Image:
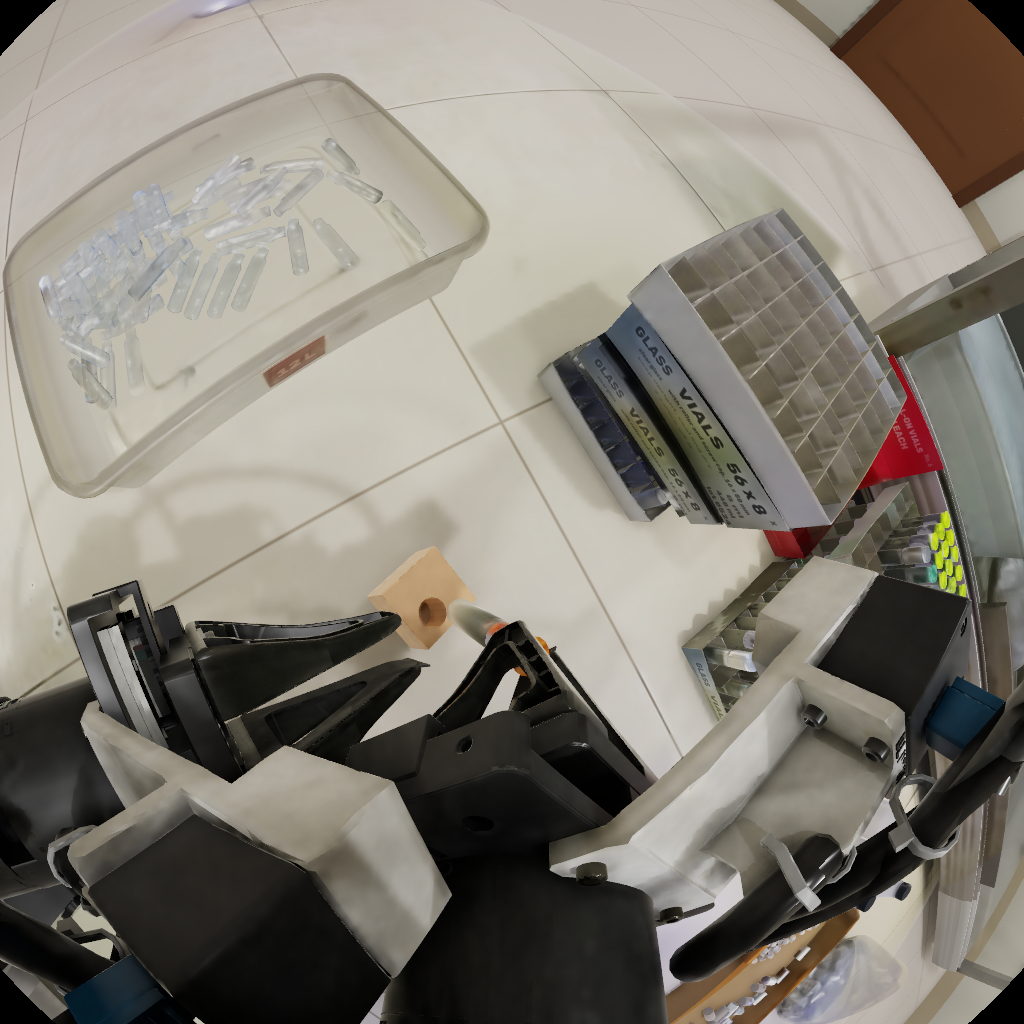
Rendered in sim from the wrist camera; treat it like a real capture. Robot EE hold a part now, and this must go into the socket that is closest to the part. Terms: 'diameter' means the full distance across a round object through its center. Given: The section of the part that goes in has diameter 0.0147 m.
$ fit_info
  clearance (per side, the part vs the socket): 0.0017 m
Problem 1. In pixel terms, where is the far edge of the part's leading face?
(472, 611)

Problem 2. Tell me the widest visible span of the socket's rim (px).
31 px

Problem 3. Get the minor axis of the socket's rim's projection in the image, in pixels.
28 px

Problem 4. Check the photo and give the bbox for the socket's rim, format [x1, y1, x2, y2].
[418, 597, 446, 628]

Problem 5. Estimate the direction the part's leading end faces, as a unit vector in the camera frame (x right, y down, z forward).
[-0.43, -0.02, 0.90]

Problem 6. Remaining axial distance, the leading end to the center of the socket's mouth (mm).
32.3 mm

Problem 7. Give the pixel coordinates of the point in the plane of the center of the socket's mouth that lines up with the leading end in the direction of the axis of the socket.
(432, 613)

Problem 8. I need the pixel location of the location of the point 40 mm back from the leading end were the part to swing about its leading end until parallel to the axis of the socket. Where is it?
(502, 608)

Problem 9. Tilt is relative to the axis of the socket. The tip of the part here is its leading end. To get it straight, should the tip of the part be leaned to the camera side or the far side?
Lean it 10° to the camera side.

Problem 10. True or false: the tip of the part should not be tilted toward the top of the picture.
True

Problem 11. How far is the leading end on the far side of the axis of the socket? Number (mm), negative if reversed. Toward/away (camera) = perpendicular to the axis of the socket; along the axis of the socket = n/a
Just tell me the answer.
-0.2

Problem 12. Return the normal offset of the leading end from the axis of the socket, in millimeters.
0.5 mm
